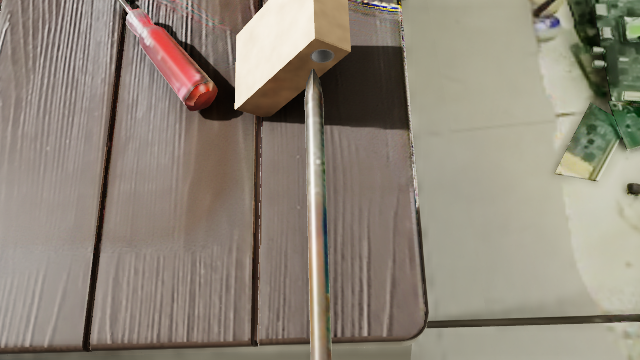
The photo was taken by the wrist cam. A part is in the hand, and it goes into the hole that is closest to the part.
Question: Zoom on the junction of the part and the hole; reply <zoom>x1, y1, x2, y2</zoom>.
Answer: <zoom>250, 20, 380, 150</zoom>
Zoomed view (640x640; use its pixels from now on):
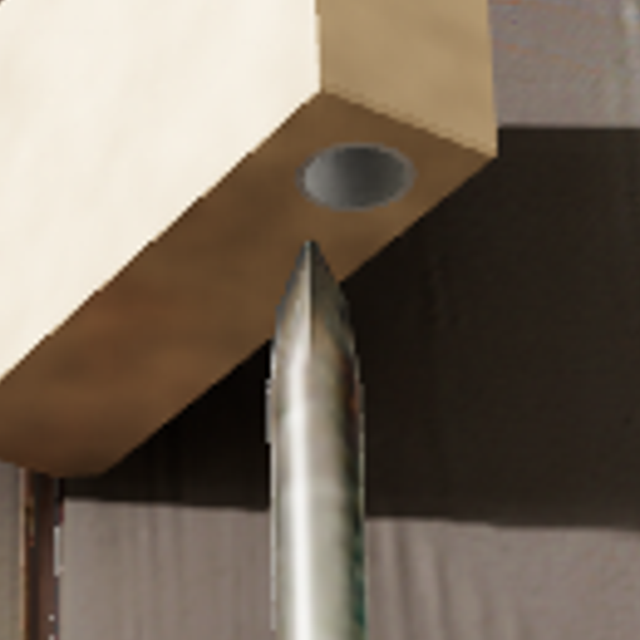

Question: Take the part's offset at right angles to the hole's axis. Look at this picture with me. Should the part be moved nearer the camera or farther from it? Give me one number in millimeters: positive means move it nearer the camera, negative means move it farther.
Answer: -1.7 mm

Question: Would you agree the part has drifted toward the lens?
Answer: Yes

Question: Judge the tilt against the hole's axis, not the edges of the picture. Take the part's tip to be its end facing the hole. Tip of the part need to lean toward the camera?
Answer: No

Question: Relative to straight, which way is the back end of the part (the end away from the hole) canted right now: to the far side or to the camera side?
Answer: Far side
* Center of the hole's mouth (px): [355, 177]
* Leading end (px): [310, 242]
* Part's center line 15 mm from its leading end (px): [317, 460]
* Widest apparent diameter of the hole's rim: 104 px
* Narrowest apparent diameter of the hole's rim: 60 px
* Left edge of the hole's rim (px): [303, 179]
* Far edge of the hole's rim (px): [356, 207]
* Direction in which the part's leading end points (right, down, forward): [-0.03, -0.95, 0.30]
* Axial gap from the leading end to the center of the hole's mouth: 5.9 mm
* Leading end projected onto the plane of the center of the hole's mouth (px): [307, 164]
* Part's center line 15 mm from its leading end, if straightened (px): [317, 451]
